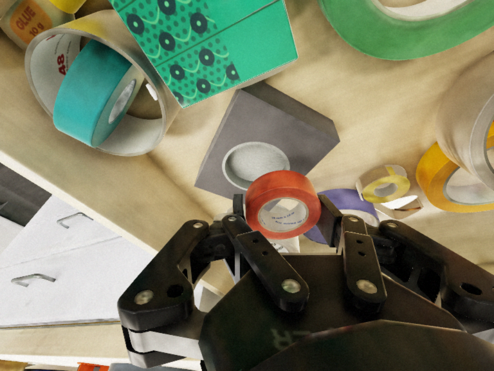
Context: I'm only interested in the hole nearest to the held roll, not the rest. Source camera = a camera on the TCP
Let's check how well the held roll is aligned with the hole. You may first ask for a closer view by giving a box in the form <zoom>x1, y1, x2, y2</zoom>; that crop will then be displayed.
<zoom>170, 70, 380, 280</zoom>
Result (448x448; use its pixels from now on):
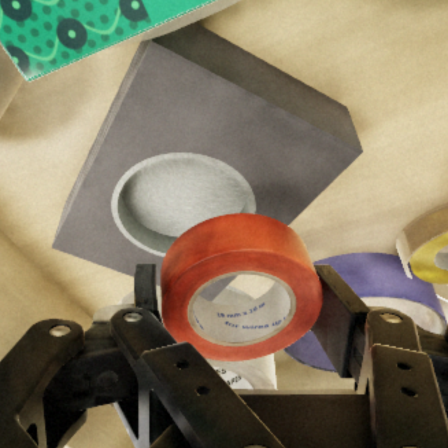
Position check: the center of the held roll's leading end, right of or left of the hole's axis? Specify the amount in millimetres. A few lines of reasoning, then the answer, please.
Leading end at (233, 273), hole at (182, 211)
Gap along the axis ≈ 32.2 mm
Pushed straight in, it lands at (231, 211)
Its miss has a component of 48.3 px right
Scale that way ≈ 2.45 px/mm
Offset = 48.3 / 2.45 = 19.7 mm
=> Right, 19.7 mm
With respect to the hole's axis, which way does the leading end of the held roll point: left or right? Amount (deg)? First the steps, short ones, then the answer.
Leading end at (233, 273)
10 mm back along its center line: (237, 292)
If it were straight, that would be at (235, 295)
The difference has a component of 2.5 px right
At about 2.91 px/mm, that's 2.5 / 2.91 = 0.9 mm
Its tail end leans asin(0.9 / 10) = 5° that way, so its leading end points left
=> Left, 5 deg
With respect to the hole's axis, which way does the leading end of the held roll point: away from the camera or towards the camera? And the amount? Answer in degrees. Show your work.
If it were straight, the held roll would be seen about 51° from end-on
It's seen about 43° from end-on
Its tail end leans 51 - 43 = 8° towards the camera, so its leading end points away from the camera
=> Away, 8 deg
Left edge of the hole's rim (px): (117, 211)
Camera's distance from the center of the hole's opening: 19.6 cm
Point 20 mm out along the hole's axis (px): (180, 247)
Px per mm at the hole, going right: 2.4
